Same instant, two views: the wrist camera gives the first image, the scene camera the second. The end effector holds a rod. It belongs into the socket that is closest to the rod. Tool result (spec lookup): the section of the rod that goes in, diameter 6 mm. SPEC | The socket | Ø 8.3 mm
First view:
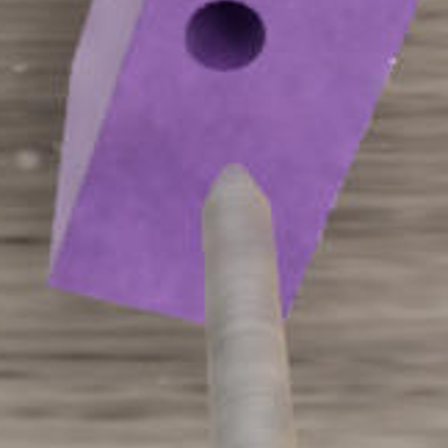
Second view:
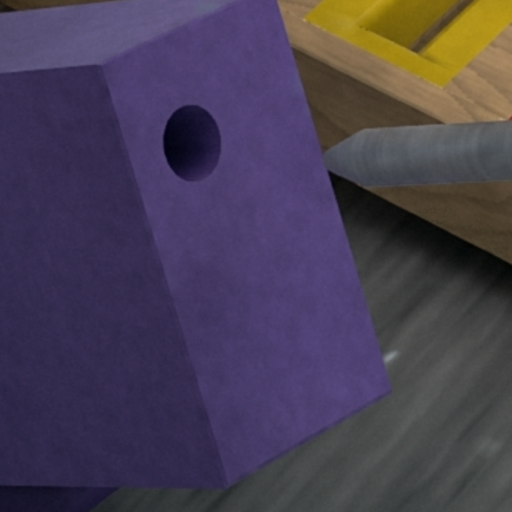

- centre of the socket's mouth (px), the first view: (225, 35)
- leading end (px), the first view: (233, 171)
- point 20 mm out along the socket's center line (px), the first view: (233, 146)
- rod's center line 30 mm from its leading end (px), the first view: (251, 415)
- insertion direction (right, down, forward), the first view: [-0.02, -0.39, 0.92]
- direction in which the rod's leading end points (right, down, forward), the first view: [-0.03, -0.40, 0.92]
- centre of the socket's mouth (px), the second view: (192, 143)
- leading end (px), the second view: (328, 160)
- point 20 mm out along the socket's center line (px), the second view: (320, 134)
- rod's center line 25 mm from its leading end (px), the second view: (501, 150)
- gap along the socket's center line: 19 mm
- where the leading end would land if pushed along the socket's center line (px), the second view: (207, 167)
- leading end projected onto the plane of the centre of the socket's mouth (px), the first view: (225, 64)
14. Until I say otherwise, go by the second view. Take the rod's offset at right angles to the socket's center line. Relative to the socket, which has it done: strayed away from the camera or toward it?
away
